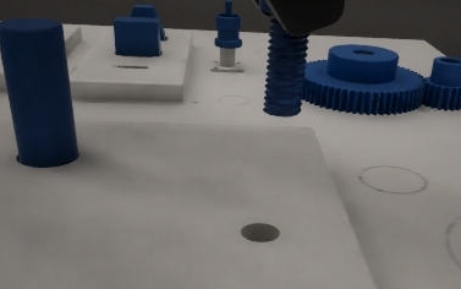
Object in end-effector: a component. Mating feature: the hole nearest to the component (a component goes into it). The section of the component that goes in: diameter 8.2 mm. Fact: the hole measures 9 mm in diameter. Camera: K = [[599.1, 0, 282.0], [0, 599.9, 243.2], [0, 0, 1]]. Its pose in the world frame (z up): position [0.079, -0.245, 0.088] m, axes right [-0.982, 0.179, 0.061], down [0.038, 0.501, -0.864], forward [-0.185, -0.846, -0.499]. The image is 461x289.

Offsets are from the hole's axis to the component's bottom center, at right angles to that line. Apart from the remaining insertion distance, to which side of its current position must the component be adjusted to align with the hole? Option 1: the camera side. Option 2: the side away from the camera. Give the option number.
1

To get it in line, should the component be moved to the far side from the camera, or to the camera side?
To the camera side, 3 mm.

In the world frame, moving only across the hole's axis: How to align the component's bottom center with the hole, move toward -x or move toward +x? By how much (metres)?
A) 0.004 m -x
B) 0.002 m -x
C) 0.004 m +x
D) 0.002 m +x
C

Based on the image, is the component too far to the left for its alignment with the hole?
No

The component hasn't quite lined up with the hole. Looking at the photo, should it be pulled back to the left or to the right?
It should be pulled back to the left.

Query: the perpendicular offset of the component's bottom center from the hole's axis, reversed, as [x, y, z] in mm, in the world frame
[3.8, 2.2, 0.0]

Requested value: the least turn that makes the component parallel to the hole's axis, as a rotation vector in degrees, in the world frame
[0, 1, 0]

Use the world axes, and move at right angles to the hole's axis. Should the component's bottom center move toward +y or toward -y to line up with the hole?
+y

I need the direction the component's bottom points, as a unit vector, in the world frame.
[0.03, -0.01, -1.00]

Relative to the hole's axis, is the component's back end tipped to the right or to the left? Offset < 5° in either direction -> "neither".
neither

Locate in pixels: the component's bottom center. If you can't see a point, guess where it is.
(282, 111)

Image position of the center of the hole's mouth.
(260, 231)

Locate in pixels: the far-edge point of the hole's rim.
(261, 222)

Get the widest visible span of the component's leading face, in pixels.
38 px

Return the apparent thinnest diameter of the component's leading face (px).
12 px

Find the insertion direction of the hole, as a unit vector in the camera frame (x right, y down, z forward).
[-0.06, 0.86, 0.50]

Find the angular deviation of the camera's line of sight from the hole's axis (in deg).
61°

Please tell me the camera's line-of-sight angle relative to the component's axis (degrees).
72°

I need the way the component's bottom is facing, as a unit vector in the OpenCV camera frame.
[-0.09, 0.86, 0.50]

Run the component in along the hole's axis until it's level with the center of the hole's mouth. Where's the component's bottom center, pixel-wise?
(274, 226)

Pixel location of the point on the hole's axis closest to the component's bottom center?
(266, 114)

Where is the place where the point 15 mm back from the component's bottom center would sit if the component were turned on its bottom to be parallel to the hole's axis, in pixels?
(286, 38)
